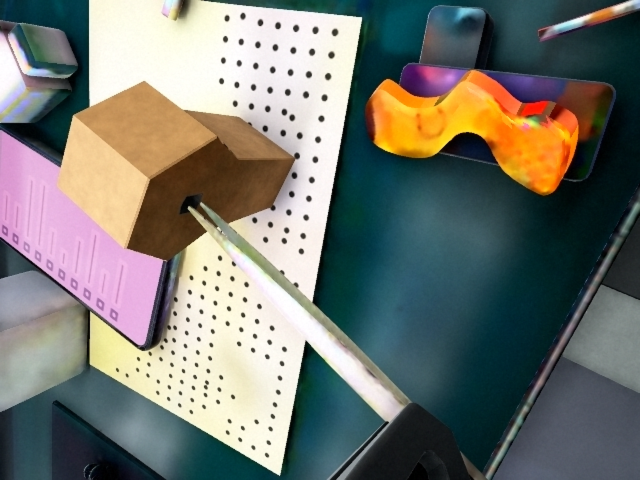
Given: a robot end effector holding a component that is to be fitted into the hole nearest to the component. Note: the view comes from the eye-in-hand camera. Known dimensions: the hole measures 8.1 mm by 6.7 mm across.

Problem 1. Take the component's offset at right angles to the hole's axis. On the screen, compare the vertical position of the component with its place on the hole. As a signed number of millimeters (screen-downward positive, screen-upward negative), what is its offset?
-0.6 mm
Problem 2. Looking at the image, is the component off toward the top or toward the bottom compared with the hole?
It's off toward the top of the image.
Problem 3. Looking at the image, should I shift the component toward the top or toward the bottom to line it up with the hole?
Shift it toward the bottom of the image.
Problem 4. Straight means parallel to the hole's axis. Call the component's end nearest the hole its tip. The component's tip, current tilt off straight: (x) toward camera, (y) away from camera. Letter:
x
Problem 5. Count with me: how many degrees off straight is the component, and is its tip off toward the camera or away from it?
6.4 degrees, toward the camera.
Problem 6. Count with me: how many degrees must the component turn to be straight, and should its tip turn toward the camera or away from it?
6.4 degrees, away from the camera.
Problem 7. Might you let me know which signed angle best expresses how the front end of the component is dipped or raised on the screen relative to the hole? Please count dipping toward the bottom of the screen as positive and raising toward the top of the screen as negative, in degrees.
-5.5°
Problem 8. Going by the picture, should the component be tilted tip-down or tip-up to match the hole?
tip-down
